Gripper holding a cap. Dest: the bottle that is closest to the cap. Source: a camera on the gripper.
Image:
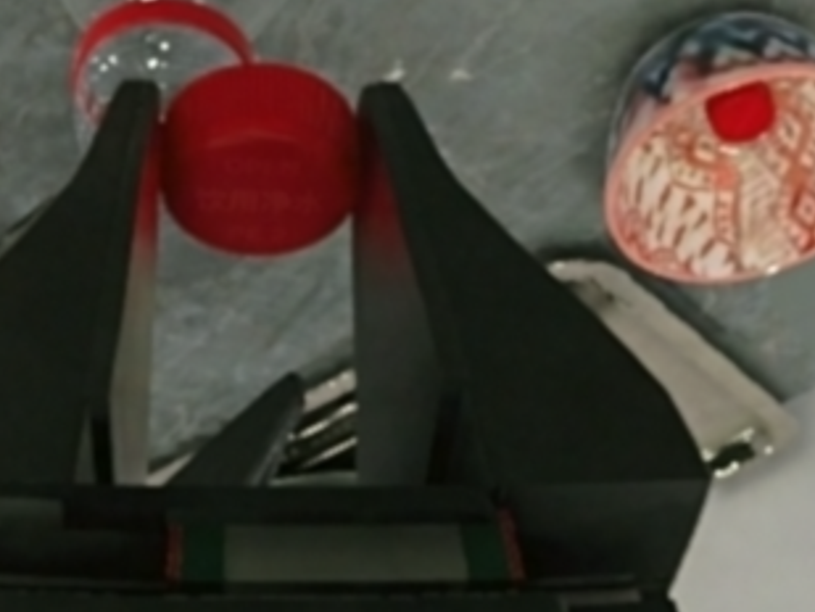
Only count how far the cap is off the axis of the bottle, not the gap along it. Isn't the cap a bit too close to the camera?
Yes
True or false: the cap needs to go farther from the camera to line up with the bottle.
True
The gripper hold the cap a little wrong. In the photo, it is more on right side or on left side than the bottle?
Right side
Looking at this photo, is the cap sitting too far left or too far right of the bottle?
It's sitting too far right.
